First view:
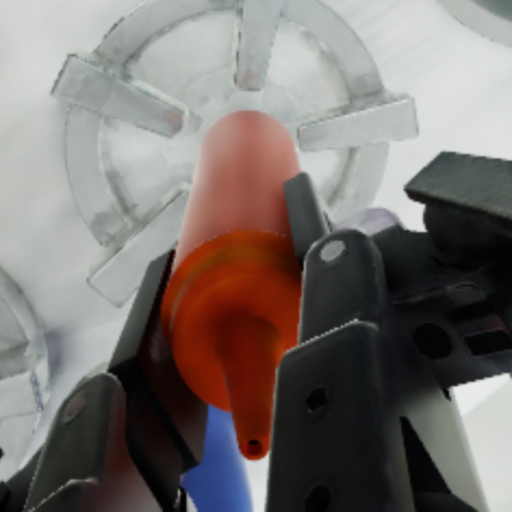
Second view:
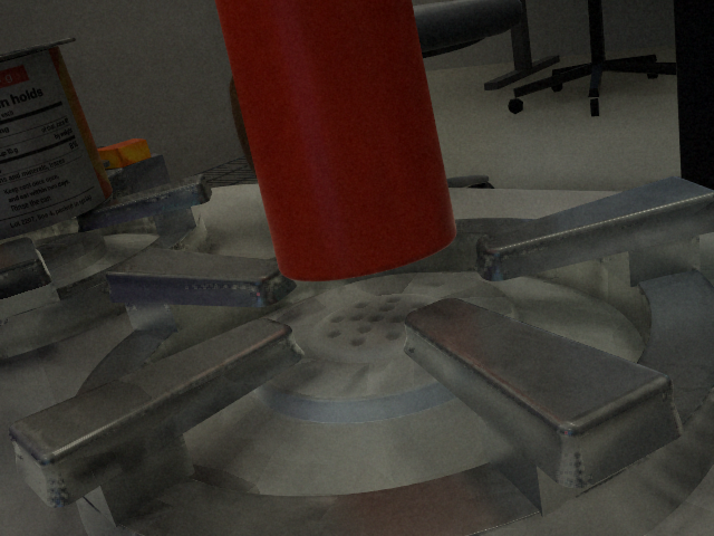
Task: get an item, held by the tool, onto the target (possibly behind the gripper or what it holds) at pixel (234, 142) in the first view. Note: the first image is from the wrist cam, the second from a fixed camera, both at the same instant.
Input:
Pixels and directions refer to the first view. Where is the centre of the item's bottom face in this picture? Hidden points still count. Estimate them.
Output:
(247, 157)
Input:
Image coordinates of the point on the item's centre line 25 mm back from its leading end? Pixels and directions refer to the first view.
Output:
(248, 186)
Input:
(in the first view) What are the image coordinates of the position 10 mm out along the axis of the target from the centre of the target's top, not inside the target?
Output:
(237, 151)
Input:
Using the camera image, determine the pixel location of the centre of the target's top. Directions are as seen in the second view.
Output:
(379, 317)
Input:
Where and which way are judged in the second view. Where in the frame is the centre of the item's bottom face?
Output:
(368, 254)
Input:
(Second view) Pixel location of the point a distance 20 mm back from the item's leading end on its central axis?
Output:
(346, 154)
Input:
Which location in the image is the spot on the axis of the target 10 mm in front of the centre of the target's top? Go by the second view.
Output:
(370, 273)
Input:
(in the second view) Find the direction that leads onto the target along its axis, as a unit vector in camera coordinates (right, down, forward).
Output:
[0.19, 0.92, 0.35]
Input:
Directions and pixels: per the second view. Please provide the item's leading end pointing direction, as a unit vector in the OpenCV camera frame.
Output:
[0.21, 0.95, 0.23]
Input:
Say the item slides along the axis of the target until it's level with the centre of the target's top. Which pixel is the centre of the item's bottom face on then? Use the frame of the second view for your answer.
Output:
(382, 322)
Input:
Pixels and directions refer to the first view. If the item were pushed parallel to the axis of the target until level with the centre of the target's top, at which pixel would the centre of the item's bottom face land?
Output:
(242, 142)
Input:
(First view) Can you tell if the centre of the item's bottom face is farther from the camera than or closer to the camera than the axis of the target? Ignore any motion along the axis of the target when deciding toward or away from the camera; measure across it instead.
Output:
farther
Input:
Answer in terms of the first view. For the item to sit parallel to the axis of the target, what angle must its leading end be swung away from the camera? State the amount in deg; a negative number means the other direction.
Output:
-3
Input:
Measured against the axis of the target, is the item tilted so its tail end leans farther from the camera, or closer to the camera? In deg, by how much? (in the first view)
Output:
3° closer
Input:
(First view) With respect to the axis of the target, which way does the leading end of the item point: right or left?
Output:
right
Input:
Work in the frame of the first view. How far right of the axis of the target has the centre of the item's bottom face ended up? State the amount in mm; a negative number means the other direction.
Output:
3
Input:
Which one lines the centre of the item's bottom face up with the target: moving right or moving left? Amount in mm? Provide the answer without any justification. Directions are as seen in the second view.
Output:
0 mm
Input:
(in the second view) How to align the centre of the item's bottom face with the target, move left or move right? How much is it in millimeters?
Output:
0 mm
